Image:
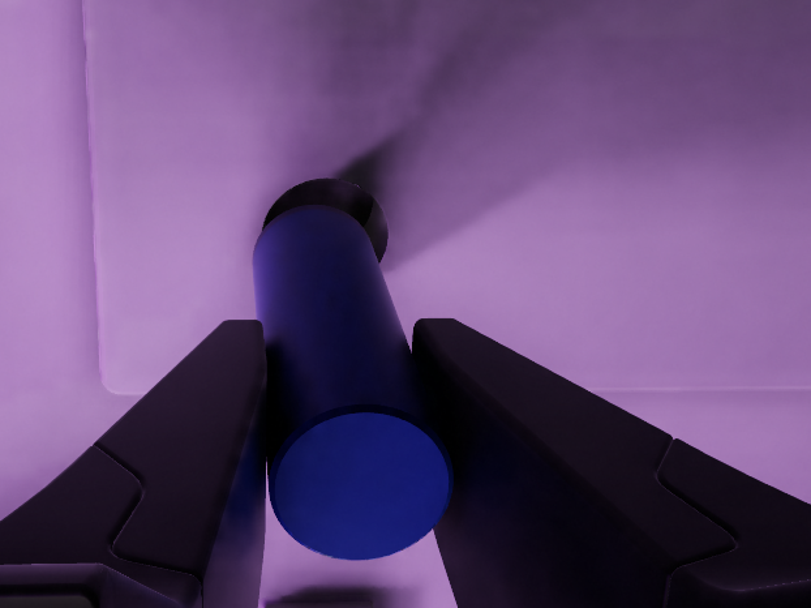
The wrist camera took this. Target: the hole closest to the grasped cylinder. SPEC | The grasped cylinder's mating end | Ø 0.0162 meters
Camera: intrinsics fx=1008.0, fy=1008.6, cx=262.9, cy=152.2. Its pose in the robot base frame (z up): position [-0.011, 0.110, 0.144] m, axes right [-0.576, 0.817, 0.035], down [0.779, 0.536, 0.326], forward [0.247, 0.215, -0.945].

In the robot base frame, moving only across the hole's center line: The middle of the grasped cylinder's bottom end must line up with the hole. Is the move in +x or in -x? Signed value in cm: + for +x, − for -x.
-0.3
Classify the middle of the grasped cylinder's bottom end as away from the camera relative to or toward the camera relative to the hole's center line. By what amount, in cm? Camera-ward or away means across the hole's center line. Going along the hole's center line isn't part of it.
0.2 cm away
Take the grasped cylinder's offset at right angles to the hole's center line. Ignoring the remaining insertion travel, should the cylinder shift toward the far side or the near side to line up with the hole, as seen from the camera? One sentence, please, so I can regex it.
It should shift toward the near side.
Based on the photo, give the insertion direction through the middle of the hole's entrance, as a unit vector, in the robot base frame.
[0.00, 0.00, -1.00]
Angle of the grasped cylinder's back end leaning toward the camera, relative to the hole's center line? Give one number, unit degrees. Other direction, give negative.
+1
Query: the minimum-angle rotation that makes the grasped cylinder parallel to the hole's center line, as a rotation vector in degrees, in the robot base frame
[-1, 1, 0]
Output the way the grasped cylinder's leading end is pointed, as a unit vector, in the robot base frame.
[0.01, 0.02, -1.00]
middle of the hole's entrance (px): (325, 237)
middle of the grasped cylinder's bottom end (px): (312, 259)
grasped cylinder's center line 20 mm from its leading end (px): (326, 331)
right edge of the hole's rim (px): (387, 225)
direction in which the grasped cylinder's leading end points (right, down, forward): [-0.03, -0.31, 0.95]
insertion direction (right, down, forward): [-0.04, -0.33, 0.94]
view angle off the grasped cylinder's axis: 24 degrees
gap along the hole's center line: 0.2 cm
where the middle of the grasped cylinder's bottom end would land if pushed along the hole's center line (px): (311, 253)
